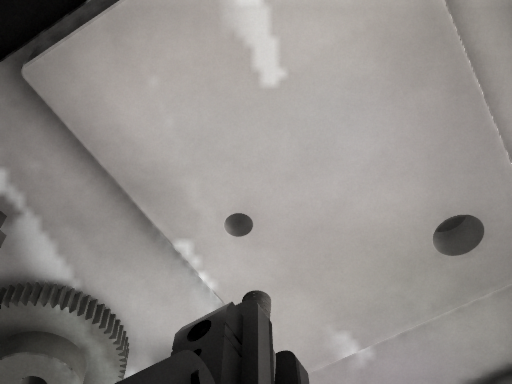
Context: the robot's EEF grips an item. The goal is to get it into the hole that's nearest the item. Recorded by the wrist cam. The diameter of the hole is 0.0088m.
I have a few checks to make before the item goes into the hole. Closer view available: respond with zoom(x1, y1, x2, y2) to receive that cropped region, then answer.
zoom(170, 190, 310, 330)
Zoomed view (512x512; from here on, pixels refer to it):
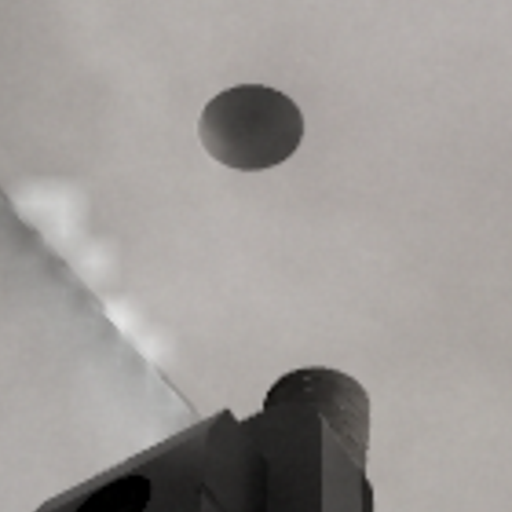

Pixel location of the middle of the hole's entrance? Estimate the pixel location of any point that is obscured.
(250, 128)

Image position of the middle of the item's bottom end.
(317, 407)

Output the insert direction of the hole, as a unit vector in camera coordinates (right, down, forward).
[-0.05, -0.54, 0.84]

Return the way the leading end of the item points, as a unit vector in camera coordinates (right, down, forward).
[0.08, -0.50, 0.86]

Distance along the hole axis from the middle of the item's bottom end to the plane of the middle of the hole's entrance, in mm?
30 mm

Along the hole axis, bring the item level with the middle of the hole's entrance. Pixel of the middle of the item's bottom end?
(299, 173)

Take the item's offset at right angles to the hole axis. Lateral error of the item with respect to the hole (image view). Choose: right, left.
Right

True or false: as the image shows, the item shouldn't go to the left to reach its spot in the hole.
False

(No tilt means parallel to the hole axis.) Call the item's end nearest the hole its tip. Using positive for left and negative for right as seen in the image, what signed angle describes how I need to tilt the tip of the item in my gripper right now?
7.4°

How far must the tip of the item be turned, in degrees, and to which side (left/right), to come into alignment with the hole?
7.4 degrees, left

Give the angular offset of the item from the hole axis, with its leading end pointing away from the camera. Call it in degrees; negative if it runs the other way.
2.9

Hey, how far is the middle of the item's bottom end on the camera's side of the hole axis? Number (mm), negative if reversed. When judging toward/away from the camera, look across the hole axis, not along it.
-5
